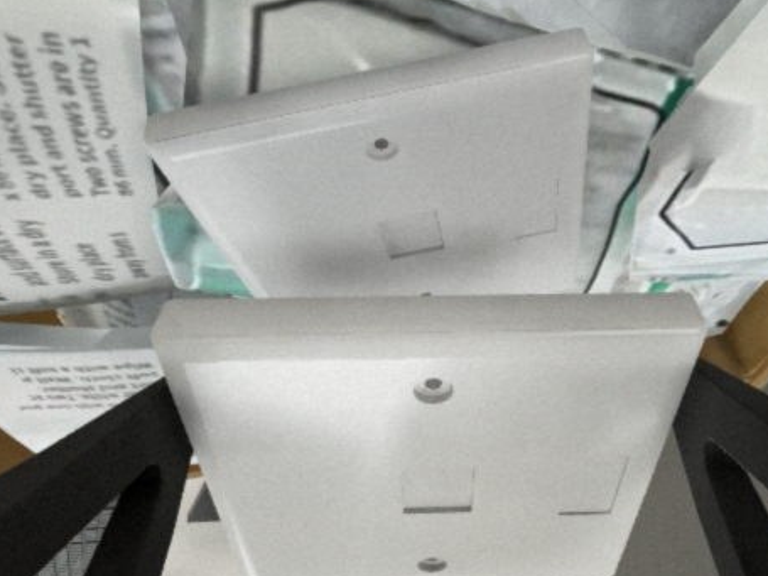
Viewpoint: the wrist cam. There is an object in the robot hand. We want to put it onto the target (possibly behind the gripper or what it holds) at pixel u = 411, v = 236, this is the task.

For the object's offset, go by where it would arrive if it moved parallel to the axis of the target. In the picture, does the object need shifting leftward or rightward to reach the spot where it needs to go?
It needs shifting rightward.

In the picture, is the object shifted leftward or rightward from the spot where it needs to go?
It's shifted leftward.

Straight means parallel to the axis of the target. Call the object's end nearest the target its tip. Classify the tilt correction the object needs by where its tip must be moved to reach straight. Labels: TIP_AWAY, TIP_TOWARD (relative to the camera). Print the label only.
TIP_TOWARD

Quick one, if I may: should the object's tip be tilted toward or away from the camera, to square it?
Toward

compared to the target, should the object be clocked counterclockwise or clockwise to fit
counterclockwise

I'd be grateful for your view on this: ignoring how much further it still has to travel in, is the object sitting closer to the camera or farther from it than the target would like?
farther

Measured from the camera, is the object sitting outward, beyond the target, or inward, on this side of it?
Outward

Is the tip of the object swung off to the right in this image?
Yes.

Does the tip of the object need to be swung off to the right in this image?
No.
